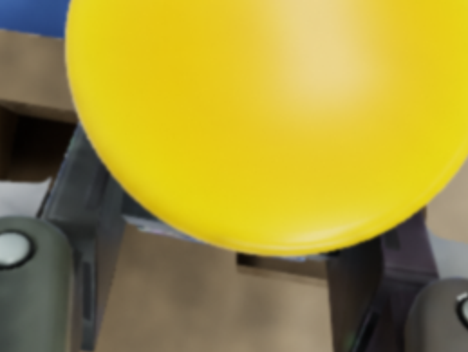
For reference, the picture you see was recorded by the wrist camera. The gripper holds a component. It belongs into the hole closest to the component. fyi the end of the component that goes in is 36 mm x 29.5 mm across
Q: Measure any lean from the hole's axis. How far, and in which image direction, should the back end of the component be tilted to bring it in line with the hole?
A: 3° to the left
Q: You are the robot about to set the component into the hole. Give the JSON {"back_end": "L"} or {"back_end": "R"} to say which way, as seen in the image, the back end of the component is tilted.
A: {"back_end": "R"}
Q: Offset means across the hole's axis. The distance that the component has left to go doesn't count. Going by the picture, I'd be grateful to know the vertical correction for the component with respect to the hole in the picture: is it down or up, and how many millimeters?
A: Down, 6.0 mm
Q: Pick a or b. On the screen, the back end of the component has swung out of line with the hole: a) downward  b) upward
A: b
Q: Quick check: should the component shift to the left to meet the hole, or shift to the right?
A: It should shift to the right.
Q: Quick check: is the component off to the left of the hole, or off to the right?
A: It's off to the left.
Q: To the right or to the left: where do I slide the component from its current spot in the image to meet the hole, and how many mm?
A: To the right, 21.4 mm
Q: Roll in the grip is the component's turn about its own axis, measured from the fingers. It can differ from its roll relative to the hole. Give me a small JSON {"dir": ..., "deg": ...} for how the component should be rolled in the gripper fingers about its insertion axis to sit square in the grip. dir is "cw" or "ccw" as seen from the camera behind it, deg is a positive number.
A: {"dir": "ccw", "deg": 3}
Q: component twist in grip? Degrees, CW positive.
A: +3°
